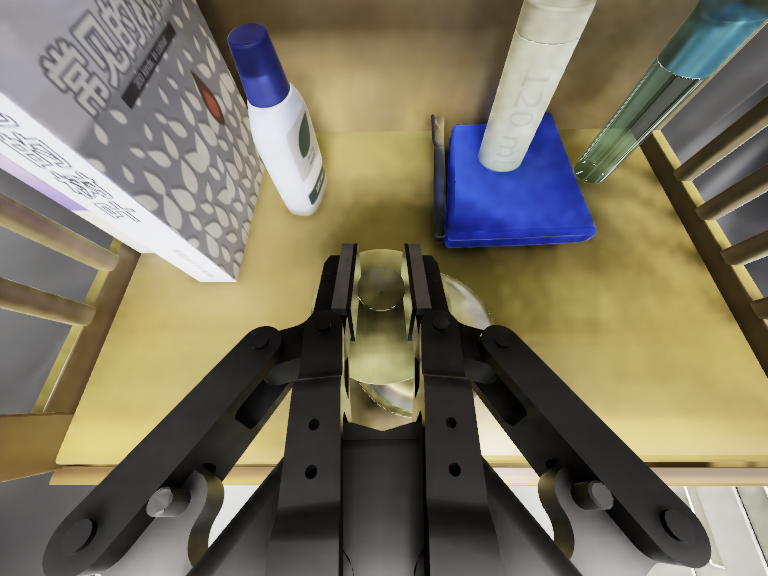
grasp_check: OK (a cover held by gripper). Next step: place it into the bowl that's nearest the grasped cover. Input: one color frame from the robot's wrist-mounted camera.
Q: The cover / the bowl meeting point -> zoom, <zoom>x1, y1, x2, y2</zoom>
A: <zoom>190, 130, 590, 530</zoom>
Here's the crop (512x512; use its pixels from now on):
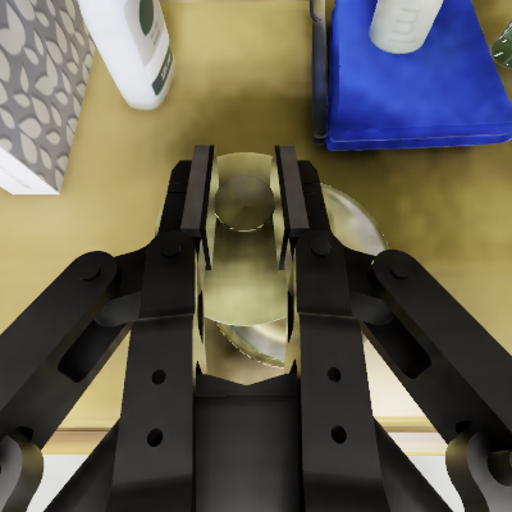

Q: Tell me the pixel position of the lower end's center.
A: (245, 230)

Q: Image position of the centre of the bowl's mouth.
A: (297, 262)

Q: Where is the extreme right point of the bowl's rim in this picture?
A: (384, 262)

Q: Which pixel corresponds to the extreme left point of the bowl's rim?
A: (211, 262)

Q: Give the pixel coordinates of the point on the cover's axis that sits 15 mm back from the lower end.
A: (244, 216)

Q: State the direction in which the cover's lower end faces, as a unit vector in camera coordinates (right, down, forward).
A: [0.00, 0.41, 0.91]

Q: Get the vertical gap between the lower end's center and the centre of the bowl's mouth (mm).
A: 29.4

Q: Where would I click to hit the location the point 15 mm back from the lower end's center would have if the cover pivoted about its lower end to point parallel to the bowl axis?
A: (244, 217)

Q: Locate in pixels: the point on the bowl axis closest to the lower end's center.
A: (306, 245)

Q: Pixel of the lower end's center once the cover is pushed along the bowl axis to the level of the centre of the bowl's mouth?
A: (246, 249)

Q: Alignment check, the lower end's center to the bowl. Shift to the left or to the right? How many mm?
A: 24.7 mm right

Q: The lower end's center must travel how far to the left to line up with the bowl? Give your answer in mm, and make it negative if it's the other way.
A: -24.7

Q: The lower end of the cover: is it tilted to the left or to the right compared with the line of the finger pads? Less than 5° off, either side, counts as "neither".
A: neither

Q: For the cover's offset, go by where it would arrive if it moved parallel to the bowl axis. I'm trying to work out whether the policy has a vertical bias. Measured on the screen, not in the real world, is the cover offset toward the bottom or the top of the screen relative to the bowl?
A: Top

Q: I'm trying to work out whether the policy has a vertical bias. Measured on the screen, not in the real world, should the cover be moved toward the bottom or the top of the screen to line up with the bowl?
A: Bottom

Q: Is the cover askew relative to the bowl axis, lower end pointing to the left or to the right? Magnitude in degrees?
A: 1° left

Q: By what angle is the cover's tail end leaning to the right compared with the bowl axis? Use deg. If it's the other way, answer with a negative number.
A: 1

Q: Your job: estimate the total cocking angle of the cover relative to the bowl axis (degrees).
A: 1
